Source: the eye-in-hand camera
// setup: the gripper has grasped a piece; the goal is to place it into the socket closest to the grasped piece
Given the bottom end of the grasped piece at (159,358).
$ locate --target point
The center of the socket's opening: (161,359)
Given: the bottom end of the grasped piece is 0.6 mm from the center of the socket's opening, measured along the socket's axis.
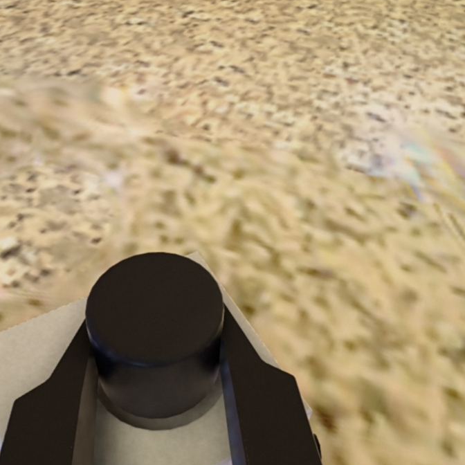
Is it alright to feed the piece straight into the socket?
Yes. It's lined up and straight, so guide it straight in.
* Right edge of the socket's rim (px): (230,351)
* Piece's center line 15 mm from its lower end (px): (156,324)
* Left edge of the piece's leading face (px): (97,365)
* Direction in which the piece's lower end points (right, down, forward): [-0.01, 0.75, 0.66]
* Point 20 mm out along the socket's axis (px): (157,314)
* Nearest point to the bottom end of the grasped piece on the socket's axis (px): (161,358)
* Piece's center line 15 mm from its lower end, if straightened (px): (156,325)
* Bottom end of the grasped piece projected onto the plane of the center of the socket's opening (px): (159,359)
